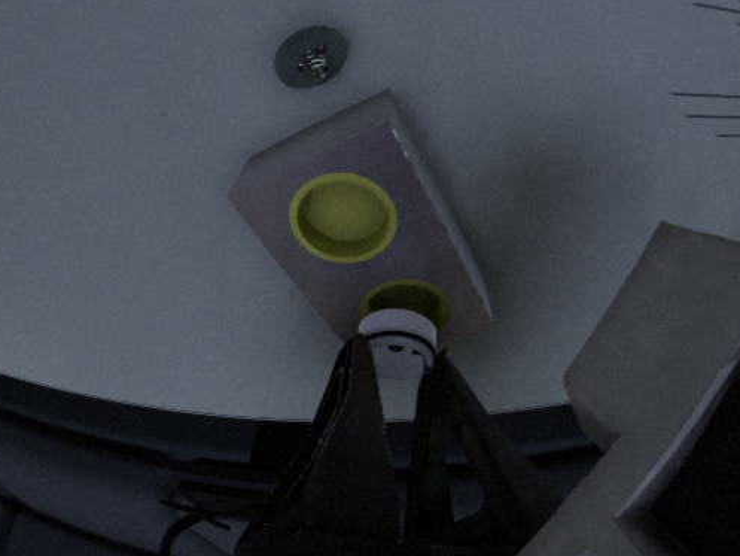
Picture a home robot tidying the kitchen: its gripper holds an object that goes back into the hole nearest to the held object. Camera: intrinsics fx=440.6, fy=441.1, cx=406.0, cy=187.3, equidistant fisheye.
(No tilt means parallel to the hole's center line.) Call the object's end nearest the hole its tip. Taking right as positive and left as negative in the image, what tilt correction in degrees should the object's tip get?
-4°

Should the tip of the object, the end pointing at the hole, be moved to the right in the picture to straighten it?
No

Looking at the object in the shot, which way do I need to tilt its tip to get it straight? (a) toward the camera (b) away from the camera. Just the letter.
b

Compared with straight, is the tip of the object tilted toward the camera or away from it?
The tip is tilted 7° toward the camera.

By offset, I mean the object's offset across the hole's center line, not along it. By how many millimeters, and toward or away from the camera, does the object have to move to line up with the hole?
3.8 mm toward the camera.

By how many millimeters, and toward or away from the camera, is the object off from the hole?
3.8 mm away from the camera.

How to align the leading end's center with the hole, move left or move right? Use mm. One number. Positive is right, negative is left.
3.0

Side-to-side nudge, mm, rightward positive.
3.0 mm

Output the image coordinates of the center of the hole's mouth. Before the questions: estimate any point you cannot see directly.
[405, 313]

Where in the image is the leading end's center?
[397, 331]

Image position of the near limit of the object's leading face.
[395, 307]

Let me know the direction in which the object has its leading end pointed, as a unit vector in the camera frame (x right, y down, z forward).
[0.04, -0.59, 0.80]

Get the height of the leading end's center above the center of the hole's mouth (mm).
5.0 mm

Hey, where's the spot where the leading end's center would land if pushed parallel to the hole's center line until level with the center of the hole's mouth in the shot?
[397, 320]
